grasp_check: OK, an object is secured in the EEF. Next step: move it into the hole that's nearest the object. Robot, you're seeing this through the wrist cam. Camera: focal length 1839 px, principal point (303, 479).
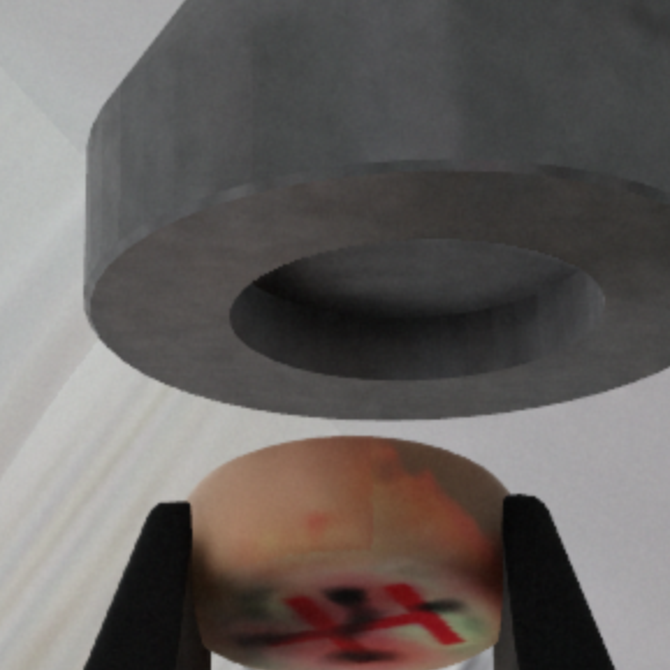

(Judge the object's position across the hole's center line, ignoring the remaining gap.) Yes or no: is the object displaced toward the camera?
Yes
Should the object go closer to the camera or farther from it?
Farther
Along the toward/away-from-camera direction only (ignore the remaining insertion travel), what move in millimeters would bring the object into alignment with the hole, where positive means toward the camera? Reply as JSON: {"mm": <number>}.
{"mm": -3.6}
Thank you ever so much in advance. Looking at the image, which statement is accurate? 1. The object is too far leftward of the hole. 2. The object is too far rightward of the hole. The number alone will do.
1
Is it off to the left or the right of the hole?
left
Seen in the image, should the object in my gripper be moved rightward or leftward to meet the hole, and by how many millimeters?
Rightward, 5.9 mm
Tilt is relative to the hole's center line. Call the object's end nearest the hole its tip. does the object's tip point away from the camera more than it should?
yes
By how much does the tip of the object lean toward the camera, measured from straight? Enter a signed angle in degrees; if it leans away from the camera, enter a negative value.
-10°
